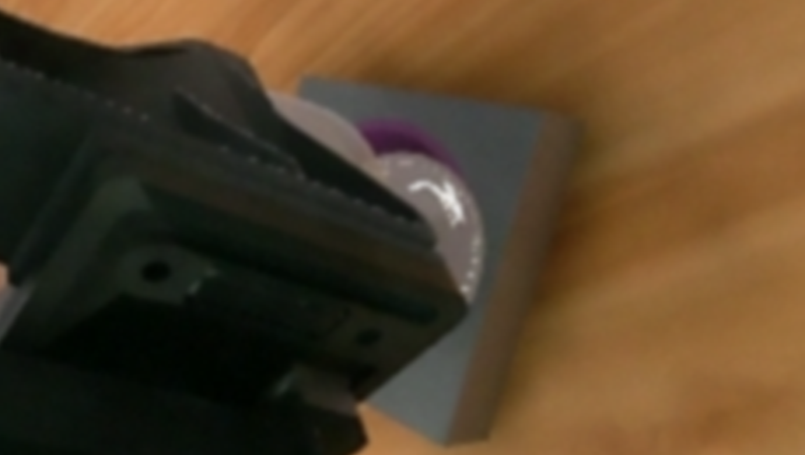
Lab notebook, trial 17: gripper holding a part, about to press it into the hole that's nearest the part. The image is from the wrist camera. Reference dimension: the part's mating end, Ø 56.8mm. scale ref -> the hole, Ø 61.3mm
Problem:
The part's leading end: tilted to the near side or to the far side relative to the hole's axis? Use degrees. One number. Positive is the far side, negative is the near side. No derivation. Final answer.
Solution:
-2
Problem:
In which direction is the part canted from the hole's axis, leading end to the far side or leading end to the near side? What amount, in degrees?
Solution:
2 degrees to the near side
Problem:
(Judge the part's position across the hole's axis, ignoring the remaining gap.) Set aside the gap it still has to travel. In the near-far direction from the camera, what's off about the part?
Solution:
It's too near the camera.
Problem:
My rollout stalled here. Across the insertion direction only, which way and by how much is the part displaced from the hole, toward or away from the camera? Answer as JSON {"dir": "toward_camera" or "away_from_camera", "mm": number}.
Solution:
{"dir": "toward_camera", "mm": 12.3}
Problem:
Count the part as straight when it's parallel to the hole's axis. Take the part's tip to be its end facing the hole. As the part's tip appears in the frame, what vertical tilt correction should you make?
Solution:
Tip tilted up
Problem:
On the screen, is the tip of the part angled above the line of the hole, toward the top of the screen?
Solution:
No
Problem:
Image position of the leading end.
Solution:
(394, 252)
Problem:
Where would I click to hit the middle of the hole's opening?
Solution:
(367, 230)
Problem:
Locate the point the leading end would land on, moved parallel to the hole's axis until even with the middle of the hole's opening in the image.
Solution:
(401, 253)
